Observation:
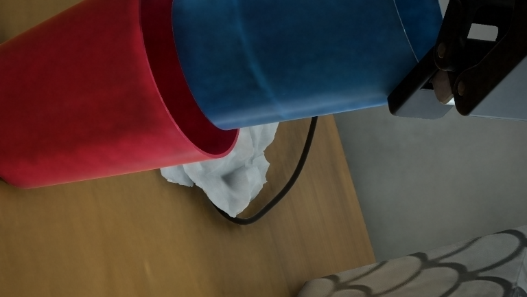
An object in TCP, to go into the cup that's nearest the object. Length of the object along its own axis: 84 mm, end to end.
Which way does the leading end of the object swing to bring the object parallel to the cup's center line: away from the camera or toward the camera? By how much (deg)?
4° away
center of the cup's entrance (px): (192,59)
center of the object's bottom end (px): (205,57)
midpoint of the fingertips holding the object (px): (382,26)
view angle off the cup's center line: 66°
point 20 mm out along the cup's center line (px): (239,43)
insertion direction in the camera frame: [-0.88, 0.27, 0.38]
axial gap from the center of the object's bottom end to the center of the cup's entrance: 4.8 mm
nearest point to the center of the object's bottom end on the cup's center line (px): (203,55)
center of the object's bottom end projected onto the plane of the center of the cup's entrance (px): (193,61)
